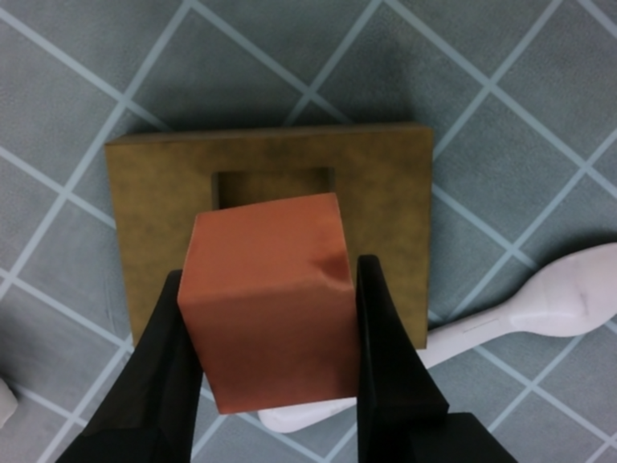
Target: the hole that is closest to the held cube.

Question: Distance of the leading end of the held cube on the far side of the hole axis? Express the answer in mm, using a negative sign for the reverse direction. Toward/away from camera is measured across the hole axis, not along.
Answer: +0.2
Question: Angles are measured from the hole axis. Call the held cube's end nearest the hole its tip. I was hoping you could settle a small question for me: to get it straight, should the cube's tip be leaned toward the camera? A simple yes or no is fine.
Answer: No
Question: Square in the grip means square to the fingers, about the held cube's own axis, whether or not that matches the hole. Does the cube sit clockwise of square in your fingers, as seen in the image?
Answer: No
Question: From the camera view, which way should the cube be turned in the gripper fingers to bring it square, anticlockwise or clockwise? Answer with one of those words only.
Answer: clockwise
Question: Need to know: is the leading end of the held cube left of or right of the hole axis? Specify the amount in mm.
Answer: Right, 0.1 mm
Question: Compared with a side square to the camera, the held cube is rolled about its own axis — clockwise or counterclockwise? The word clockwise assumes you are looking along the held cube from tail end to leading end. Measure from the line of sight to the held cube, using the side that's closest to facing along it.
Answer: Counterclockwise
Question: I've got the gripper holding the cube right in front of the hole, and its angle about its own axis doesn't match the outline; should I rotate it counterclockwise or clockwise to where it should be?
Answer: Rotate it 7° clockwise.
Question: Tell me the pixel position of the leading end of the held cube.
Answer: (275, 258)
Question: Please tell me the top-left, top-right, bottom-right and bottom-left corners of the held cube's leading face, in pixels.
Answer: (191, 211), (335, 190), (349, 299), (223, 317)
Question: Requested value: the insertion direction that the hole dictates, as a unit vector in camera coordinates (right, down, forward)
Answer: [-0.06, -0.29, 0.95]
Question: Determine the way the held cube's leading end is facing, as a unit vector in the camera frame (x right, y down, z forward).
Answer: [-0.05, -0.54, 0.84]
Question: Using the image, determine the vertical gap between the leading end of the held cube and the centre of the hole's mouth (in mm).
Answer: 26.6 mm
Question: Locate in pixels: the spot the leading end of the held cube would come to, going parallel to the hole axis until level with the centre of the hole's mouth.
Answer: (275, 229)
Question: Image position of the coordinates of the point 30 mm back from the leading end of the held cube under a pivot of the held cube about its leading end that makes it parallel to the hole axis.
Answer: (276, 306)
